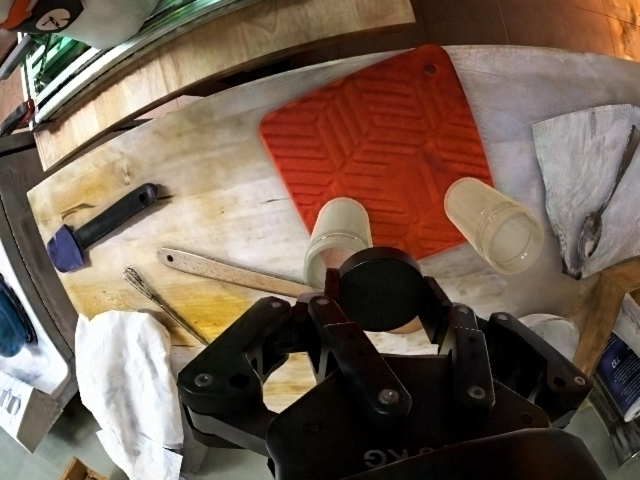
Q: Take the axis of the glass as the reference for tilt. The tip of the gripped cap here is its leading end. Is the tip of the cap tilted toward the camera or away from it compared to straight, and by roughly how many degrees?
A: Toward the camera, 4.7°
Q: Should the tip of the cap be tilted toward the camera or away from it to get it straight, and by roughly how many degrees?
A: Away from the camera, 4.7°
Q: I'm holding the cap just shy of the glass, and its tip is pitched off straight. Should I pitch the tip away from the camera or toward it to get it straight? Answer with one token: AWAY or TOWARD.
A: AWAY
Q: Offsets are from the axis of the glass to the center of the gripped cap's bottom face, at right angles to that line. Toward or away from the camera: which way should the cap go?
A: Away from the camera
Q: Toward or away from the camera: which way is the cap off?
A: Toward the camera
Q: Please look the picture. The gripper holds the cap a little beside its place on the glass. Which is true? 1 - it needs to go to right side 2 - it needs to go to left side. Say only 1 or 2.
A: 2
